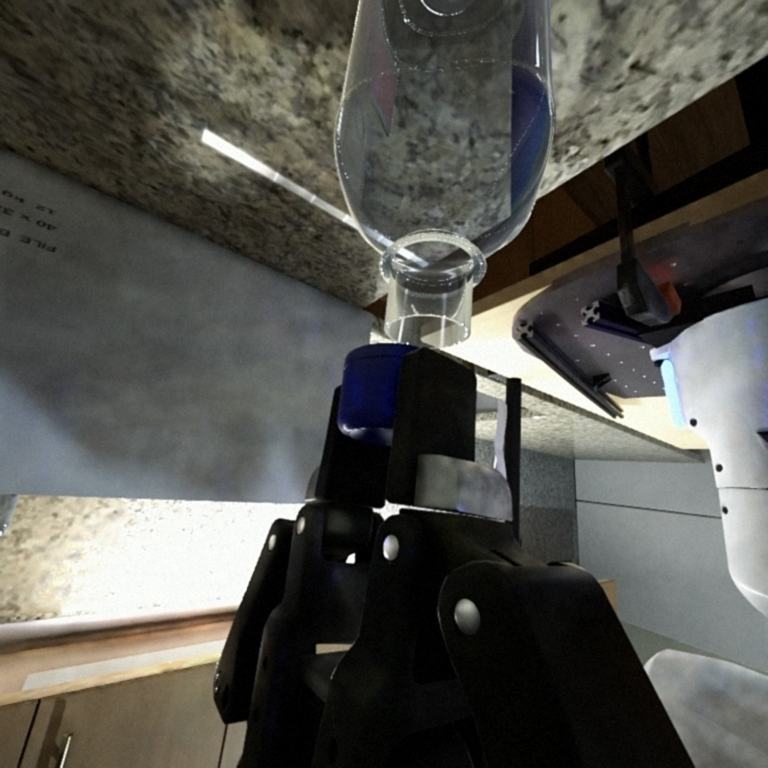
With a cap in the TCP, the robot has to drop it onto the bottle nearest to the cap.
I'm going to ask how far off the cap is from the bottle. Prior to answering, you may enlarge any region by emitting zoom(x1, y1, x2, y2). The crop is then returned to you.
zoom(280, 230, 530, 480)
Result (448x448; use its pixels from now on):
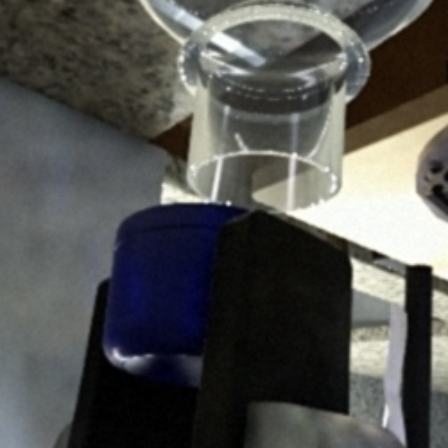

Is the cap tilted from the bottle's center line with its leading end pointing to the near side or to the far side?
Far side

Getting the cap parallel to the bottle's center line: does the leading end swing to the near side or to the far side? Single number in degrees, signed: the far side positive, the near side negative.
-6

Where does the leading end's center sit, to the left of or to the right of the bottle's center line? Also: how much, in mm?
Left, 8.6 mm

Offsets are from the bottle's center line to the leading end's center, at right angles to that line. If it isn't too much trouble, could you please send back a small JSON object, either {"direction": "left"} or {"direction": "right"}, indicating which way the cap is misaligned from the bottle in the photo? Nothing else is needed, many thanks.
{"direction": "left"}

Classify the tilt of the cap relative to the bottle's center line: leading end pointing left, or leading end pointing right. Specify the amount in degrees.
Left, 1°

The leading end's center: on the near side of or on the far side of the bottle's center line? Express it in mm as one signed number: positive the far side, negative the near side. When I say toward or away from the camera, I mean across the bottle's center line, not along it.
5.9
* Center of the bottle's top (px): [262, 184]
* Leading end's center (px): [205, 243]
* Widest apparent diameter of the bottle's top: 156 px
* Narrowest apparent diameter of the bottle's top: 65 px
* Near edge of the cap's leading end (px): [205, 200]
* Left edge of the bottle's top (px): [185, 178]
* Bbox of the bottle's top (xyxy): [186, 147, 341, 212]
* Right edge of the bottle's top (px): [341, 190]
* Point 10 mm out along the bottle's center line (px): [258, 241]
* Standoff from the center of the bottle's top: 9.2 mm
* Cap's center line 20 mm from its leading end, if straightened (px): [194, 360]
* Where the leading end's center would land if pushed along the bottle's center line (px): [210, 194]
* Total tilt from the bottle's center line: 6°
